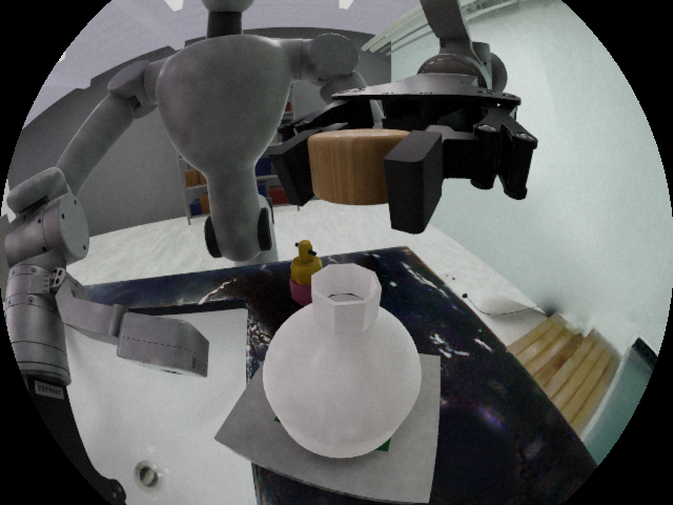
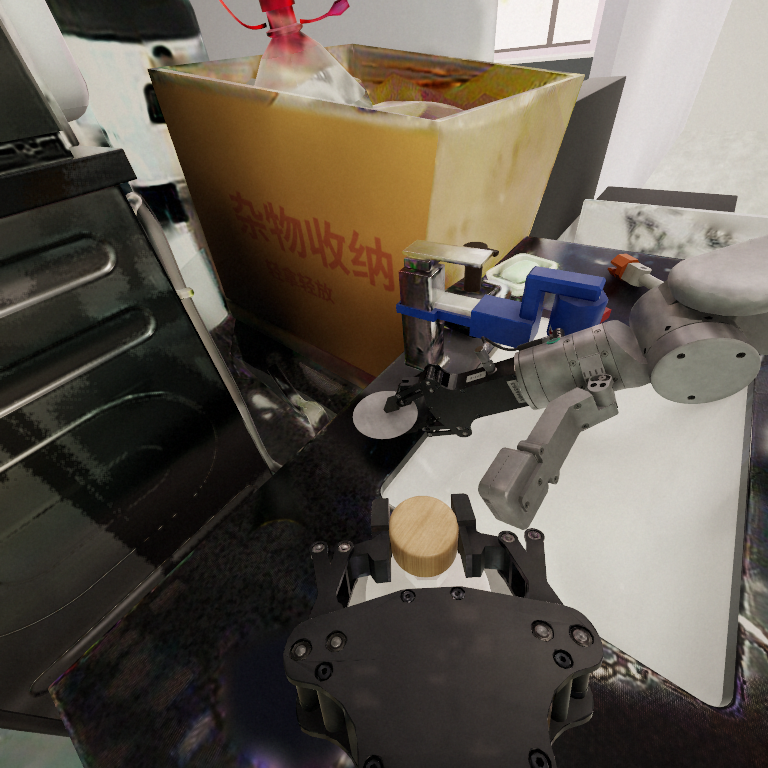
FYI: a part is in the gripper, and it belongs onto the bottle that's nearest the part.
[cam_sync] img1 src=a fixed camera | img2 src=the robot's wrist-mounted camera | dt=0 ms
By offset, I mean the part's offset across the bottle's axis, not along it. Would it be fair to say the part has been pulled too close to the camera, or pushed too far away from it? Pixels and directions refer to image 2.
pulled

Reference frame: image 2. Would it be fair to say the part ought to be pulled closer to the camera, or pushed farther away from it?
pushed

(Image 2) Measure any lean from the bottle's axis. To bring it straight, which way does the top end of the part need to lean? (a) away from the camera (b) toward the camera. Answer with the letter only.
b
